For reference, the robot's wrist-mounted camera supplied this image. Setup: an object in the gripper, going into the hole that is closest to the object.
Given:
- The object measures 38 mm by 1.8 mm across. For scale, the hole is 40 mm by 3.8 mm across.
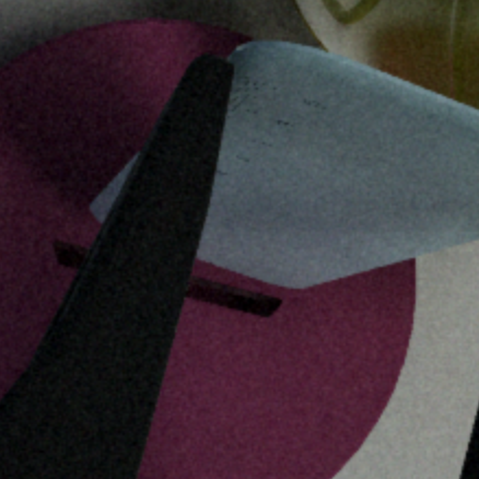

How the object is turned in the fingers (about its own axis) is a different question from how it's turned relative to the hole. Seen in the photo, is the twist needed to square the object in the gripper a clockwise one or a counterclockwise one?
It's a counterclockwise twist.
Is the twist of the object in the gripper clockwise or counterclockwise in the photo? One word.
clockwise
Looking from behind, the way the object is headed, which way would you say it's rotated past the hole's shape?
Clockwise.
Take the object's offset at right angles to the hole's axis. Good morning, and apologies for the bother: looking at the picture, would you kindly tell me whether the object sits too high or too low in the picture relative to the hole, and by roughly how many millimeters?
Too high, by 4 mm
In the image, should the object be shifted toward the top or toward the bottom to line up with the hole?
Toward the bottom
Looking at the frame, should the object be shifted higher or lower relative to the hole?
Lower
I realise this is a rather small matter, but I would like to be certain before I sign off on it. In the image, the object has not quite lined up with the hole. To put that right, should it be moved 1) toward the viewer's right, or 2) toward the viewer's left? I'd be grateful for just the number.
2
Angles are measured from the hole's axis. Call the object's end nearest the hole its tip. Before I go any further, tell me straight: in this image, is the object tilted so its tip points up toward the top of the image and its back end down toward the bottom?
No
